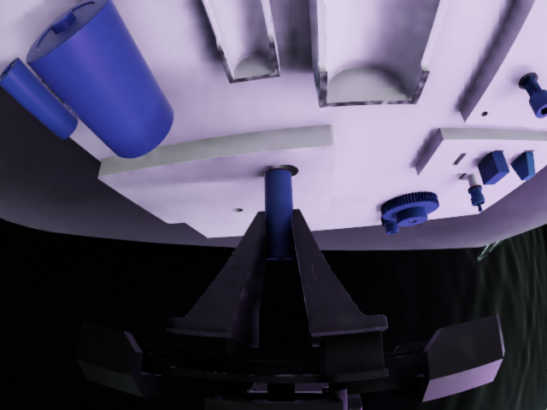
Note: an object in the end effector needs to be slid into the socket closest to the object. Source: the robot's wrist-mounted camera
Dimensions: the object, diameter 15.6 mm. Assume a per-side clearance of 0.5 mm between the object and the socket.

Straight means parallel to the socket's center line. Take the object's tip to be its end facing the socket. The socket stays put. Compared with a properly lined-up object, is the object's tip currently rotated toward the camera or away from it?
The tip is rotated 4° toward the camera.

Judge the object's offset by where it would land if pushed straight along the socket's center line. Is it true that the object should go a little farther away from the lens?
Yes

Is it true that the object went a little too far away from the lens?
No

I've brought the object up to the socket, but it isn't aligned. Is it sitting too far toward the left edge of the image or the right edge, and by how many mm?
The left edge, 3.7 mm

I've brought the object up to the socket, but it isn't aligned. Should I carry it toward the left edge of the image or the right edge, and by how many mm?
The right edge, 3.7 mm
